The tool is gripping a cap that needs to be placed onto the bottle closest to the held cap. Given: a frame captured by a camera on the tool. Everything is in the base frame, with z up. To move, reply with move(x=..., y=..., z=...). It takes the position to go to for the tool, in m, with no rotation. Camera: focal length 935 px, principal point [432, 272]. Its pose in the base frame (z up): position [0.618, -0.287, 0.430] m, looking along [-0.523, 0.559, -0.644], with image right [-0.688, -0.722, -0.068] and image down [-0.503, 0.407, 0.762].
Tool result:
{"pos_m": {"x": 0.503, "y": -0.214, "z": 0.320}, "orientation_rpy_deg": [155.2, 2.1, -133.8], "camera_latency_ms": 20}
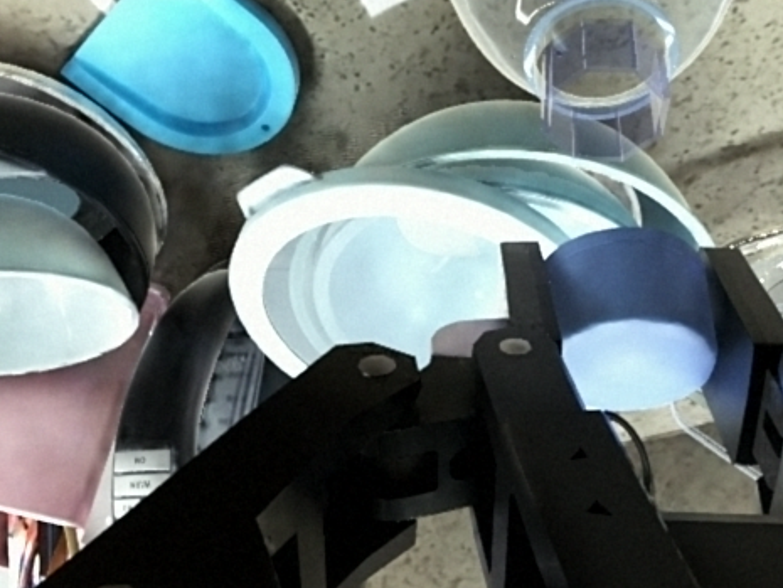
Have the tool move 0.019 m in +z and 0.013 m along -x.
move(x=0.490, y=-0.214, z=0.339)

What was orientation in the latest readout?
[155.2, 2.1, -133.8]

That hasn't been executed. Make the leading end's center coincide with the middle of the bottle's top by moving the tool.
move(x=0.514, y=-0.221, z=0.291)
